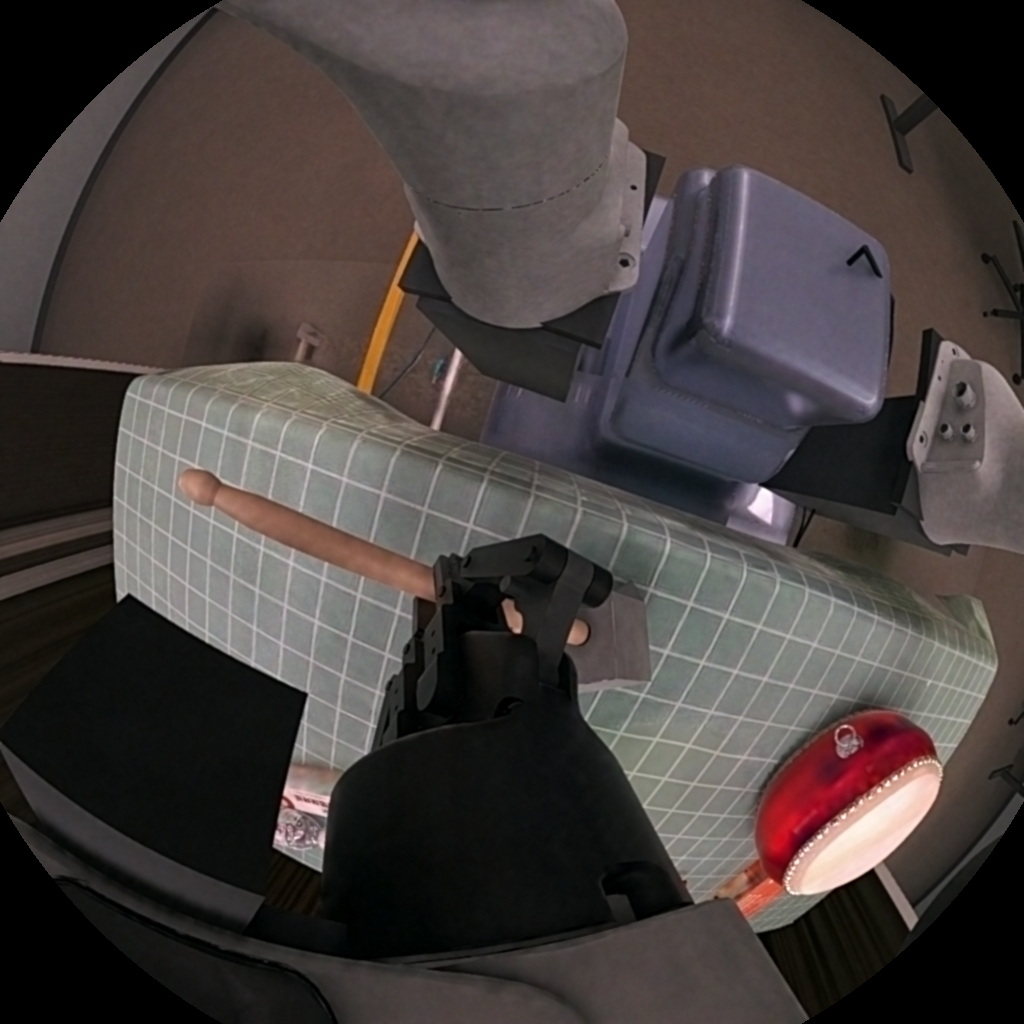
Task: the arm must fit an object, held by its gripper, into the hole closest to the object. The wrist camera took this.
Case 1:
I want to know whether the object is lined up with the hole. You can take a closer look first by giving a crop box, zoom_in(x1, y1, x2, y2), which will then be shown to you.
zoom_in(540, 600, 640, 700)
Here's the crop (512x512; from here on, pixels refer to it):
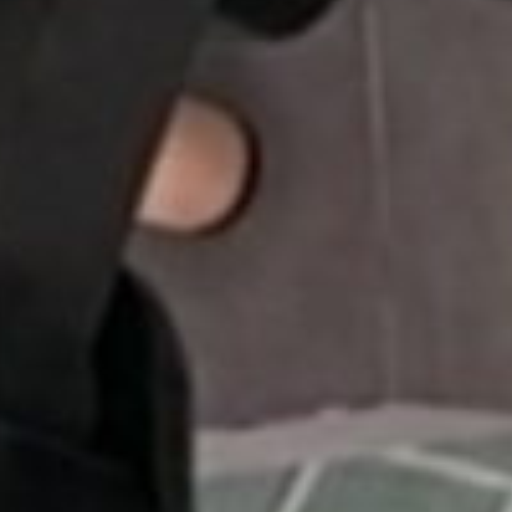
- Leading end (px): (210, 172)
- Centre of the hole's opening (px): (211, 170)
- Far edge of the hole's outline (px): (166, 160)
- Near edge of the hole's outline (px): (258, 180)
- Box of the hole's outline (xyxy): [164, 105, 260, 236]
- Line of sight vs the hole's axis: 45 degrees
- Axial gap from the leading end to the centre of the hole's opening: 2.1 mm
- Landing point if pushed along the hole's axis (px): (221, 174)
